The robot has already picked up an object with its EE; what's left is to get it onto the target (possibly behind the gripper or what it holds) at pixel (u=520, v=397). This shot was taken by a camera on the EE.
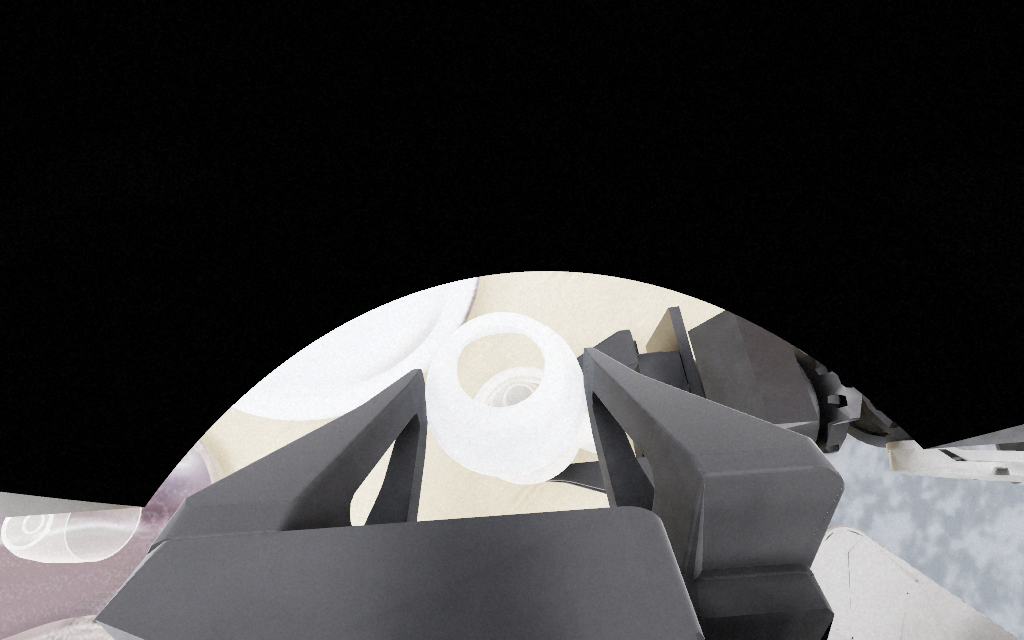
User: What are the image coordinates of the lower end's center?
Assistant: [505, 394]

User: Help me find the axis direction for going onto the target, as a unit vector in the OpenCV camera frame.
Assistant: [0.02, 0.38, 0.93]

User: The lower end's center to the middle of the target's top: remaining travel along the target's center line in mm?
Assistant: Can't tell exactly when looking along the axis: probably 14 to 31 mm. A look from the side would help.

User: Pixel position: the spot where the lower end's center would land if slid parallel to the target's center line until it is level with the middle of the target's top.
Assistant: [507, 405]

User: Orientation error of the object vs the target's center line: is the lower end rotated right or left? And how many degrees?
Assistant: 2° right

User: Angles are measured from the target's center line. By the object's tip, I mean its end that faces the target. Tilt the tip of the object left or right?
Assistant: Left

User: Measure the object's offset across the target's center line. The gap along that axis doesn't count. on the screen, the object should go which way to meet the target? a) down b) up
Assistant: b

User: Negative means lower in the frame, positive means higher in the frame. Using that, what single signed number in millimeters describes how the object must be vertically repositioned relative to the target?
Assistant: +3 mm

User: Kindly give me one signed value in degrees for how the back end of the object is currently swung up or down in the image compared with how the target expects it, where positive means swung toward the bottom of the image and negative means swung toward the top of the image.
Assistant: -8°

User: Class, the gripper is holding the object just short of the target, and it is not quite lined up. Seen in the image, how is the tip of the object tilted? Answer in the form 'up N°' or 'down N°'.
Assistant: down 8°
